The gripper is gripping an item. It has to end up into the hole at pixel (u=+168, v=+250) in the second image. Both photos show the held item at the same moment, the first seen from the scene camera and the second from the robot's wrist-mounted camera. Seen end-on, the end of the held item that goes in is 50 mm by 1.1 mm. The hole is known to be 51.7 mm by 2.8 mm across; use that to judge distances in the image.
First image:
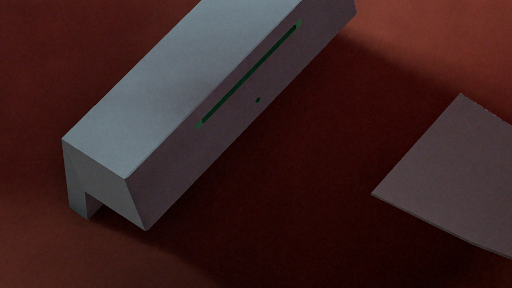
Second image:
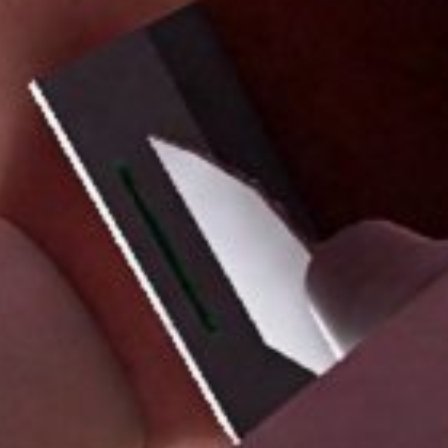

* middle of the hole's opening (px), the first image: [249, 73]
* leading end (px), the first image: [416, 143]
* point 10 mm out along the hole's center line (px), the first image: [270, 85]
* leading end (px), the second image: [210, 241]
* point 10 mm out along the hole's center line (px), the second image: [174, 254]
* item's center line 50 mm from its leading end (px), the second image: [278, 273]
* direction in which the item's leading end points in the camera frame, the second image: [-0.28, -0.02, 0.96]
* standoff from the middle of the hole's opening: 67.2 mm
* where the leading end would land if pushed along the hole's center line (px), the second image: [157, 214]
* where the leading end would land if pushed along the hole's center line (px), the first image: [268, 59]
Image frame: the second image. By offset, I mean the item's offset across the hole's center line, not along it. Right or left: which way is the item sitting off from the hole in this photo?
left
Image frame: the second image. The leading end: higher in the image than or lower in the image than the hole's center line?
higher
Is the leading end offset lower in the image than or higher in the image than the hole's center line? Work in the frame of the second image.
higher
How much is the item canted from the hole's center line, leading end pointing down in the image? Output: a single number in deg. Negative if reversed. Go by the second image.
0
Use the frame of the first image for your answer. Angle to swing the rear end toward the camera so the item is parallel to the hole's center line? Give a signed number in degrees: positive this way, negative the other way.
0
